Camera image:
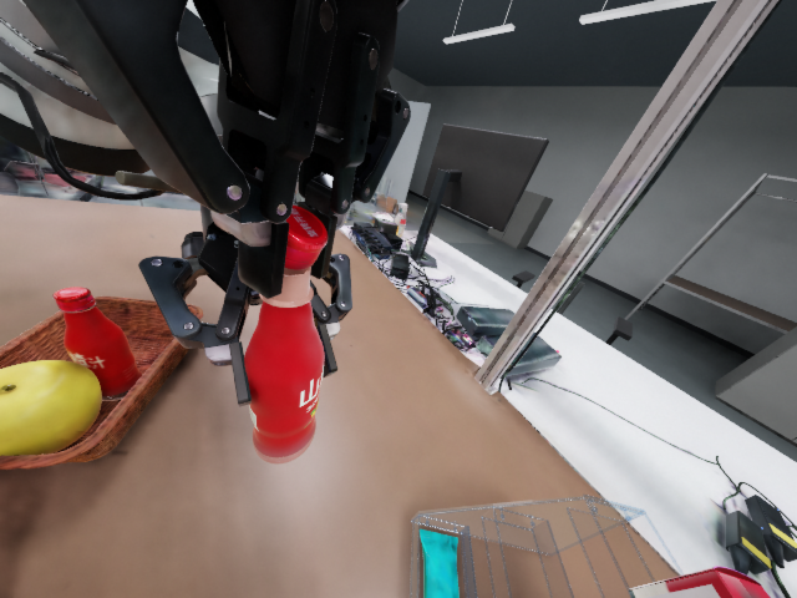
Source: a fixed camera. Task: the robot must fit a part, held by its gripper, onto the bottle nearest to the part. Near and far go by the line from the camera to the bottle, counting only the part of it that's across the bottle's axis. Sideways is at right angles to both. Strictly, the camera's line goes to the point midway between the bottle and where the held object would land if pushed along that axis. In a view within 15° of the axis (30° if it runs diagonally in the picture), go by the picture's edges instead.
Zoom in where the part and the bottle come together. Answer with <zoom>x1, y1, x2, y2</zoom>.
<zoom>230, 180, 360, 310</zoom>
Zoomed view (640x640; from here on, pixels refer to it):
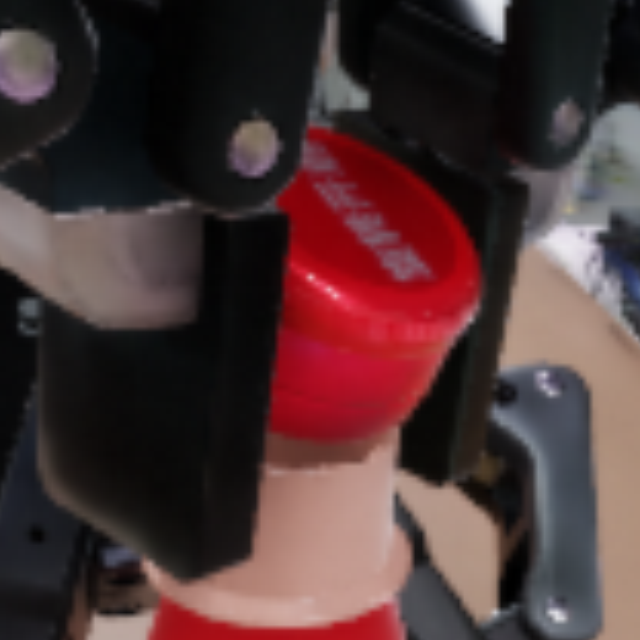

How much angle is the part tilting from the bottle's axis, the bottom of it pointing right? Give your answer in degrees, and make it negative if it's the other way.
-18

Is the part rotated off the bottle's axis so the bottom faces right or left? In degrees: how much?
18 deg left

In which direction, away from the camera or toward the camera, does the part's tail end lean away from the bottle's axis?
Toward

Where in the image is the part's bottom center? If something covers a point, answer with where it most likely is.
[289, 342]

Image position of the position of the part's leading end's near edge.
[270, 435]

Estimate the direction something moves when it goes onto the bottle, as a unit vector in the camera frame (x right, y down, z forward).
[-0.26, 0.82, 0.51]

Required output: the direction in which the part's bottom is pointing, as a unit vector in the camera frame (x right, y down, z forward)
[-0.62, 0.55, 0.57]

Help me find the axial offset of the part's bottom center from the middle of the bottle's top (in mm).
9.1

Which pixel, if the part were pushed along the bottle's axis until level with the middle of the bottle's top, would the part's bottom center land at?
[286, 417]

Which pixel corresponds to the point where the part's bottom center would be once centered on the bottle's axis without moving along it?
[287, 342]

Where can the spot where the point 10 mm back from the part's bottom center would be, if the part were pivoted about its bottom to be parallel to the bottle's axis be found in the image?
[291, 253]
